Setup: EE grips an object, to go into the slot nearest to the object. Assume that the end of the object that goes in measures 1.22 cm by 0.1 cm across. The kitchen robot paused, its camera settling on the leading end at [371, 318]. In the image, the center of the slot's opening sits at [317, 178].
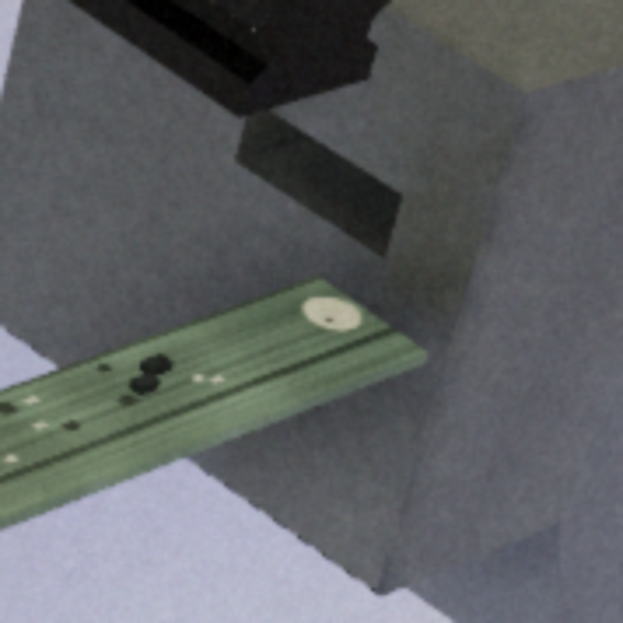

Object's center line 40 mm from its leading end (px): [22, 450]

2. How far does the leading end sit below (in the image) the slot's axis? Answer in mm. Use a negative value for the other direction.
12

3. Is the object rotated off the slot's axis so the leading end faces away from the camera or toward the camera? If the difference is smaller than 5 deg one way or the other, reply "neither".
neither
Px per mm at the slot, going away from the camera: 9.1

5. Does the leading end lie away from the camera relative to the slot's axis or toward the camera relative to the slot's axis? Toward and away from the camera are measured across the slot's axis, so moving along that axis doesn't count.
Toward

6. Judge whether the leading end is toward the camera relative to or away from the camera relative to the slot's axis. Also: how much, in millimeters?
Toward, 3 mm

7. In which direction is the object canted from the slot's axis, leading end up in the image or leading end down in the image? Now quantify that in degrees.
Up, 1 deg

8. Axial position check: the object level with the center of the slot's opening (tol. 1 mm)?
No
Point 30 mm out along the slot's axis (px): [58, 253]
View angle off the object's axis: 43 deg
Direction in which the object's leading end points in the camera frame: [0.65, -0.26, 0.71]
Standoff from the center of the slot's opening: 3 mm
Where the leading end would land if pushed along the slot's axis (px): [392, 311]
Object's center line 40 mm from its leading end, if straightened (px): [18, 438]
